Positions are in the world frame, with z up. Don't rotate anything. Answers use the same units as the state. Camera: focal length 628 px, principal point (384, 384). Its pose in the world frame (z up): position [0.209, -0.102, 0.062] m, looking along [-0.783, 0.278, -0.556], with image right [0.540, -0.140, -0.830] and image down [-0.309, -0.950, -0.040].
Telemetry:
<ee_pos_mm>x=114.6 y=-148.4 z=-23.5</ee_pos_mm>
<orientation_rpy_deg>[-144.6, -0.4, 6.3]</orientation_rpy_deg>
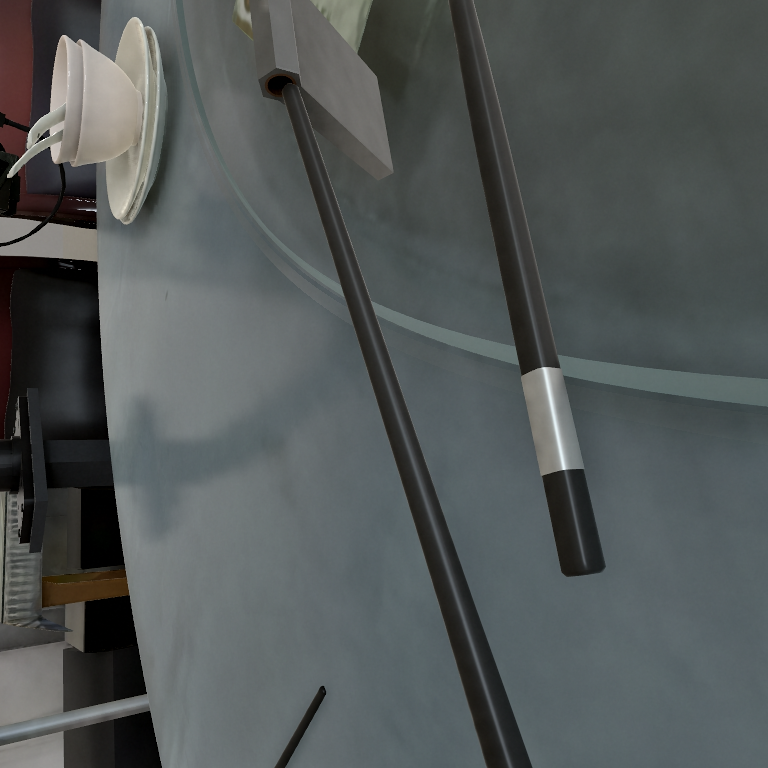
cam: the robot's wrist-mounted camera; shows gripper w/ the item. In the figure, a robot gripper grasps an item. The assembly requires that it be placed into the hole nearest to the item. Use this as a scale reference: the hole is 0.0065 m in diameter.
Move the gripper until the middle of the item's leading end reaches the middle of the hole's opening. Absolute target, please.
x=113.4 y=-147.4 z=-21.8
